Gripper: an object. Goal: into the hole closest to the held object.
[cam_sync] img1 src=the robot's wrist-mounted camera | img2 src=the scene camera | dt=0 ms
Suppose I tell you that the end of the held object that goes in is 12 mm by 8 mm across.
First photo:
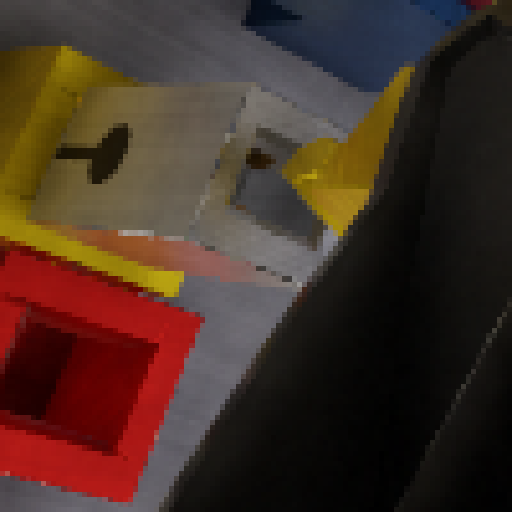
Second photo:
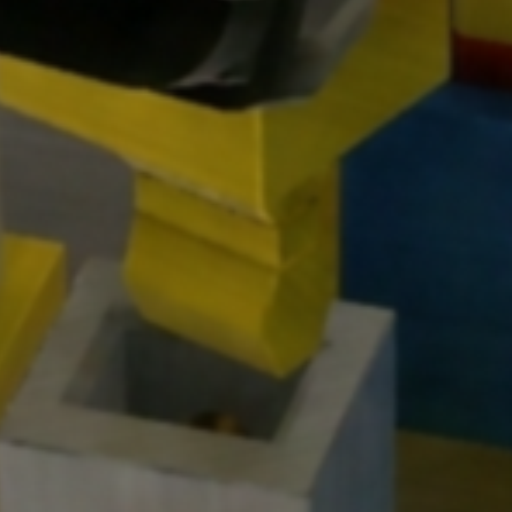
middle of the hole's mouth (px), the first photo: [287, 188]
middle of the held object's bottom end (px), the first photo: [316, 191]
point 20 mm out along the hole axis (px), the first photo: [383, 194]
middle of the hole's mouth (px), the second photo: [196, 372]
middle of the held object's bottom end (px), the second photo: [230, 336]
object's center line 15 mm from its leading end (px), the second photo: [224, 148]
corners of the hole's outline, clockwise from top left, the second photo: [117, 307], [322, 344], [277, 438], [68, 399]
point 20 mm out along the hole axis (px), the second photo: [191, 132]
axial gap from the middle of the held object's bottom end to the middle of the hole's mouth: 3 mm
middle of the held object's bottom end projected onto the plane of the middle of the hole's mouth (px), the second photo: [231, 372]
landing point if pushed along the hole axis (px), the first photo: [302, 190]

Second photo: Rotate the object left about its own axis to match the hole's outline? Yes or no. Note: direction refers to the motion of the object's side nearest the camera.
no

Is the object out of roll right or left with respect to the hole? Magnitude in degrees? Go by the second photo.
left, 21°

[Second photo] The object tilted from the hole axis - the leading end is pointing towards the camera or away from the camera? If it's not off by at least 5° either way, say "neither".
neither

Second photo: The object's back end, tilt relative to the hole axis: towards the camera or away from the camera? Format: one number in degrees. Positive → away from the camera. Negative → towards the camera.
+3

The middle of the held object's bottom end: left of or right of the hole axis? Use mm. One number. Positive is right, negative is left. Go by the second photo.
+2

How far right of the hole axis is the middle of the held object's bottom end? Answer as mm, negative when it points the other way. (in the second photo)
+2
